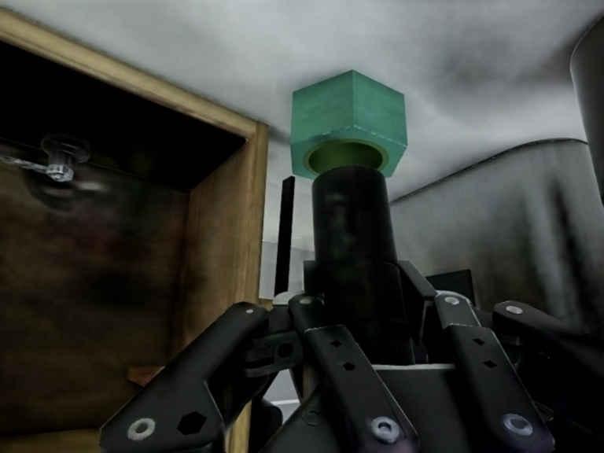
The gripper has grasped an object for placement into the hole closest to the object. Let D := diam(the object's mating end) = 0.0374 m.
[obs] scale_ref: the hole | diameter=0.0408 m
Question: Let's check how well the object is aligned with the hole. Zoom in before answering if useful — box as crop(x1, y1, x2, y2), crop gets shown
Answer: crop(150, 0, 480, 330)
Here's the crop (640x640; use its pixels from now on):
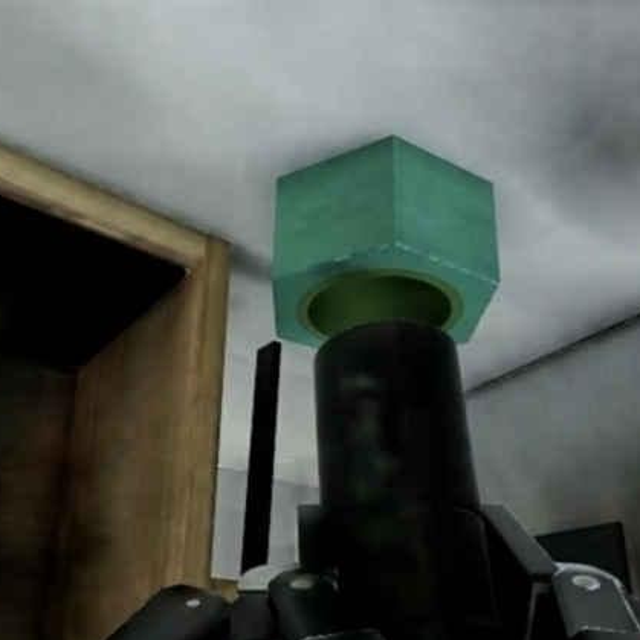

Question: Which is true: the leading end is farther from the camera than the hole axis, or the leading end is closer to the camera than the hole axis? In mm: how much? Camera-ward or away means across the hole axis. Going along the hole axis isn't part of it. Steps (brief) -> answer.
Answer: Leading end at (384, 359), hole at (378, 313)
Gap along the axis ≈ 19.1 mm
Pushed straight in, it lands at (383, 295)
Its miss has a component of 18.7 px closer to the camera
Scale that way ≈ 1.79 px/mm
Offset = 18.7 / 1.79 = 10.4 mm
So: 10.4 mm closer

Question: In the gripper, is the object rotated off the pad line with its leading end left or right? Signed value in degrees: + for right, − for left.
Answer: -1

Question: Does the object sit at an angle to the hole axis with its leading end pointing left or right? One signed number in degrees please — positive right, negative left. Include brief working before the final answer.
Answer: Leading end at (384, 359)
50 mm back along its center line: (402, 544)
If it were straight, that would be at (386, 549)
The difference has a component of 15.4 px right
At about 4.29 px/mm, that's 15.4 / 4.29 = 3.6 mm
Its back end leans asin(3.6 / 50) = 4° that way, so its leading end points left
So: -4

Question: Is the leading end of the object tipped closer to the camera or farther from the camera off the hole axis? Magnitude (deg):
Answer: 6 degrees farther

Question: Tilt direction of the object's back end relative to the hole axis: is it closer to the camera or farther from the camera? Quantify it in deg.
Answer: 6 degrees closer

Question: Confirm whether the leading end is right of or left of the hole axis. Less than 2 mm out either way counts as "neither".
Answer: neither

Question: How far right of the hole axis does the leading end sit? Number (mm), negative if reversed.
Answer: 1.5
